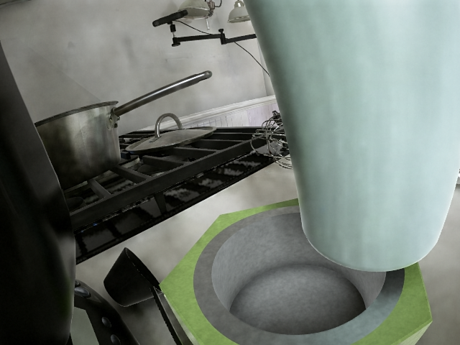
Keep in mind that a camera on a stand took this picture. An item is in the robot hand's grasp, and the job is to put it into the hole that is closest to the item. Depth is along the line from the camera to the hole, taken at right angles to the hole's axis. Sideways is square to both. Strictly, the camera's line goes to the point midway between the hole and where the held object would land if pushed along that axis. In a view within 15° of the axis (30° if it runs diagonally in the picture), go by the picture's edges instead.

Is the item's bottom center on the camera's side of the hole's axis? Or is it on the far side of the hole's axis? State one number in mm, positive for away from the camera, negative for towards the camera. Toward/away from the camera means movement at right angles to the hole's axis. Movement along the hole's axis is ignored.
14.9

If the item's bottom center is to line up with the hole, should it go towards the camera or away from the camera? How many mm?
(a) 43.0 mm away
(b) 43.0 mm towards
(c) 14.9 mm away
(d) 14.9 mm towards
d

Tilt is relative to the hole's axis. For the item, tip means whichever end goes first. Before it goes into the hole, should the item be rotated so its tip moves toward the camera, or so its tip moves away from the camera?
It should be rotated so its tip moves away from the camera.

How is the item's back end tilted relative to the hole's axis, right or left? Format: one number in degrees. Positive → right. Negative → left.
-1

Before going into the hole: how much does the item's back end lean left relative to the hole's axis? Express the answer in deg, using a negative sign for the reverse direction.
1
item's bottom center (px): (370, 227)
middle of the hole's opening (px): (298, 257)
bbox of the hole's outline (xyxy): [211, 212, 385, 334]
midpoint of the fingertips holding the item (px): (294, 4)
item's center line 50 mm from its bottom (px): (373, 99)
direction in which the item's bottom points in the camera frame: [0.16, 0.95, 0.27]
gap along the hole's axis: 5.3 mm
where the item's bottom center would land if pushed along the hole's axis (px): (369, 238)
